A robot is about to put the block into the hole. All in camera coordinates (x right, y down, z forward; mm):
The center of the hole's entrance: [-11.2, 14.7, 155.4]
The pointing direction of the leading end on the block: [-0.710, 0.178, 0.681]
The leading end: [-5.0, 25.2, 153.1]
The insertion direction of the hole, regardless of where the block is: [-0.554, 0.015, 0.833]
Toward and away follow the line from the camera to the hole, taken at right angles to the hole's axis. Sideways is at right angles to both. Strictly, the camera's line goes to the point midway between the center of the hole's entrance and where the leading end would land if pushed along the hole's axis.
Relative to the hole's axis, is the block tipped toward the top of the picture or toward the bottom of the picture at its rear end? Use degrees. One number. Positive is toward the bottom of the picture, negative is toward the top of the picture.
-12
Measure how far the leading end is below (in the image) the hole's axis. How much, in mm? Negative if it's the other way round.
9
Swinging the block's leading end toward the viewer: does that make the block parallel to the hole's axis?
No
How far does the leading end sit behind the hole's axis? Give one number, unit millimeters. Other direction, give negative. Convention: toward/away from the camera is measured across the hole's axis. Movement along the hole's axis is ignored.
6
